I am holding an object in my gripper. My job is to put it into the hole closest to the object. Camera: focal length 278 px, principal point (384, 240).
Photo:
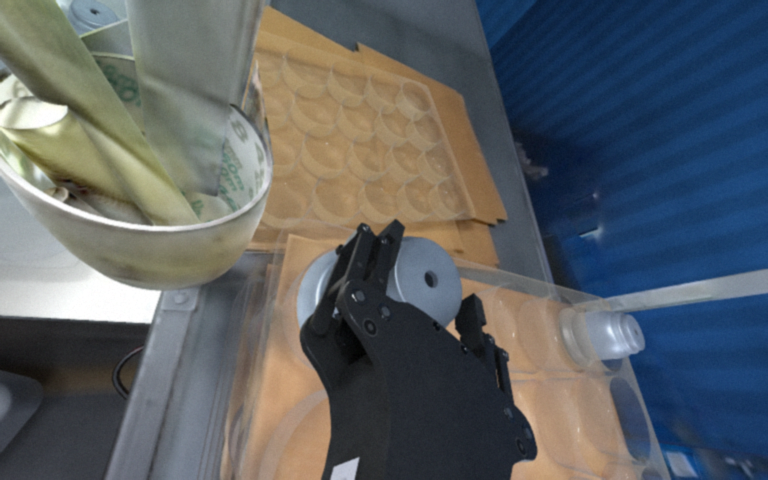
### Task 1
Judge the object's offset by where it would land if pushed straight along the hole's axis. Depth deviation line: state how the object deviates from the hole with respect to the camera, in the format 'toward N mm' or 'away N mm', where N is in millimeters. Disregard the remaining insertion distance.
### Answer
toward 4.5 mm
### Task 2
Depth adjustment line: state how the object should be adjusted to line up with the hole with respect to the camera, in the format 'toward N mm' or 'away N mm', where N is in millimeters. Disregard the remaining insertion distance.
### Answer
away 4.5 mm
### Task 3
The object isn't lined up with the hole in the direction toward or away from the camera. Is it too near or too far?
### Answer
Too near
